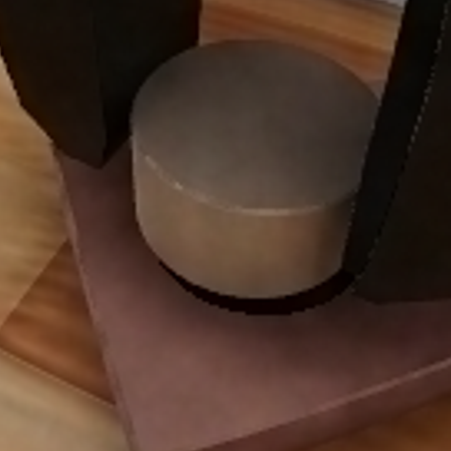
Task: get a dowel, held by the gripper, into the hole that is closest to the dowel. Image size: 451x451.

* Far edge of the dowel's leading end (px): (261, 127)
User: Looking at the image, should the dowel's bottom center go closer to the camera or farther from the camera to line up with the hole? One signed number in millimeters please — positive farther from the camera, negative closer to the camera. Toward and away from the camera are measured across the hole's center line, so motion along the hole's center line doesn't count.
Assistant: 1
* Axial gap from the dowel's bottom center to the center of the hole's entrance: 3 mm
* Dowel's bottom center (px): (250, 204)
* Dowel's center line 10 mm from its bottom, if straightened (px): (258, 141)
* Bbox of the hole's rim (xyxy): [147, 143, 370, 315]
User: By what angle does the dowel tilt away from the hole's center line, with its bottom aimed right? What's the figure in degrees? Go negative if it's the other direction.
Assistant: 0
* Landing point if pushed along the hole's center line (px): (248, 223)
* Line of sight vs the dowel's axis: 41°
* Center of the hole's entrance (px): (260, 220)
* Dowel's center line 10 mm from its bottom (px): (258, 143)
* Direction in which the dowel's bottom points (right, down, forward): [0.00, 0.66, 0.75]
